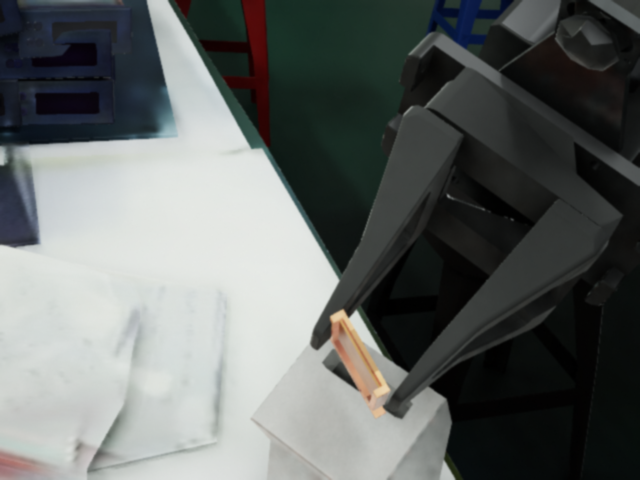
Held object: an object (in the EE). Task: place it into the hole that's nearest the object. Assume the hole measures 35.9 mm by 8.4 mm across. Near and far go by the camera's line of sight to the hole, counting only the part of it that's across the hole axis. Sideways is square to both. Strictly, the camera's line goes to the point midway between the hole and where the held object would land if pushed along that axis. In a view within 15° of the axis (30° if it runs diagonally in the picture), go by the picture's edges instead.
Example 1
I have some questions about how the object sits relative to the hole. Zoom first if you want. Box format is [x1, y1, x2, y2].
[300, 310, 450, 460]
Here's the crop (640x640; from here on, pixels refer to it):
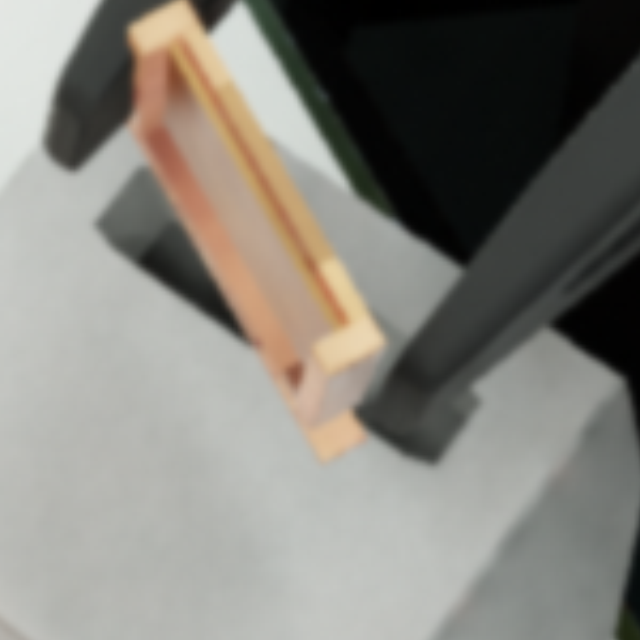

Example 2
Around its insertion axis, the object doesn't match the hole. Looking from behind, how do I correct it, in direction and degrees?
Counter-clockwise by 23°

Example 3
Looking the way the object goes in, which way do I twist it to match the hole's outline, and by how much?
Counterclockwise, 23°
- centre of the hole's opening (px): (285, 310)
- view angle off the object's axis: 10 degrees
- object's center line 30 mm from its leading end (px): (253, 199)
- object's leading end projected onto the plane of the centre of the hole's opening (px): (269, 332)
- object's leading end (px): (240, 272)
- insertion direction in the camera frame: [0.18, 0.43, 0.88]
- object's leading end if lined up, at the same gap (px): (256, 249)

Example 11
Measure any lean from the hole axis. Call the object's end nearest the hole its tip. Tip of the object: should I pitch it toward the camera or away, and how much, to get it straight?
Toward, 11°

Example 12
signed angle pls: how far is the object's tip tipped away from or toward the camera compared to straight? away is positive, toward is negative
+11°

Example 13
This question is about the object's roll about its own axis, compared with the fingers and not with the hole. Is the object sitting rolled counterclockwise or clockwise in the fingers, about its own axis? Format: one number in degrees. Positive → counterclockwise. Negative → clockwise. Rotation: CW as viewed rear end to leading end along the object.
-22

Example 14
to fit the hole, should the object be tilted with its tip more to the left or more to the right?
right

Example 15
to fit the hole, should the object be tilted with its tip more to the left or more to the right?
right
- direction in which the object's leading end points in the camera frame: [0.00, 0.31, 0.95]
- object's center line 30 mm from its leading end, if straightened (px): (178, 146)

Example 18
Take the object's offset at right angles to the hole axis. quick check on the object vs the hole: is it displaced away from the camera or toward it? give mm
toward the camera, 1.1 mm

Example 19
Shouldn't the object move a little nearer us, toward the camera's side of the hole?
No
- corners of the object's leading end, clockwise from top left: (116, 108), (161, 84), (366, 440), (321, 466)
